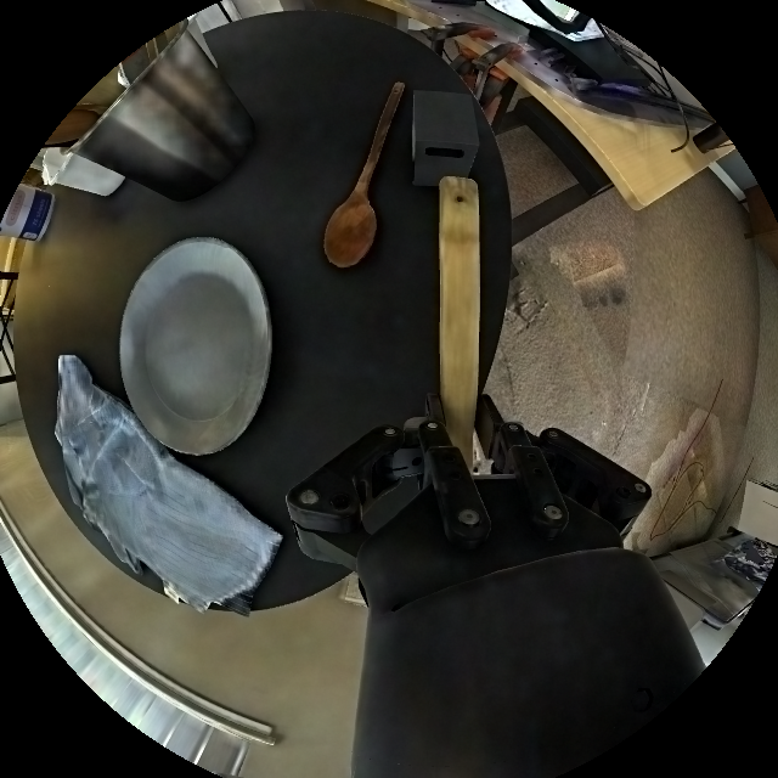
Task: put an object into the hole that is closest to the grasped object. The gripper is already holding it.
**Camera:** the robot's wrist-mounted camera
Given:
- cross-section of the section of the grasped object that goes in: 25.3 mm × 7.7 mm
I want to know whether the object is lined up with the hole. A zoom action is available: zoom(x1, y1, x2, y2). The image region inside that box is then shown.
zoom(320, 100, 570, 350)
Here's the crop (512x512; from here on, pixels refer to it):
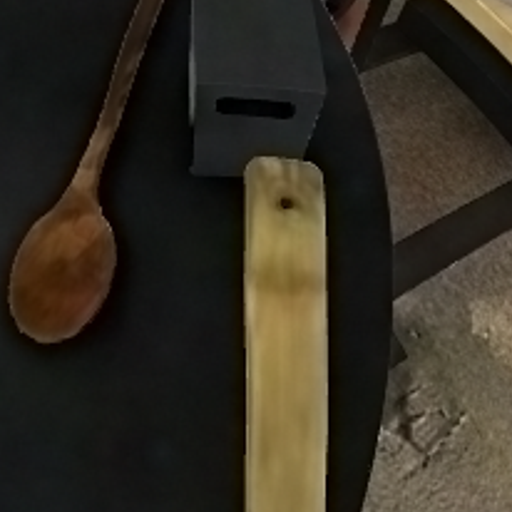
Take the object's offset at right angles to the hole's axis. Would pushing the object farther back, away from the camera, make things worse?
No
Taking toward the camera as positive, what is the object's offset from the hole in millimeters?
6 mm
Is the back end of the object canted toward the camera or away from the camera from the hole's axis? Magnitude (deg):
4° toward
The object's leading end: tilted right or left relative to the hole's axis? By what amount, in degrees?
0°
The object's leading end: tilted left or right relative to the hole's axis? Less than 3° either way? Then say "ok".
ok
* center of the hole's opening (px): (255, 108)
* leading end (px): (283, 162)
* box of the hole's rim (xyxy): [214, 97, 296, 118]
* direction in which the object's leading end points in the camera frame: [0.04, -1.00, -0.07]
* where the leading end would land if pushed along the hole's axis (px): (278, 97)
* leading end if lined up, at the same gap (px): (259, 171)
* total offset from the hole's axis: 10 mm
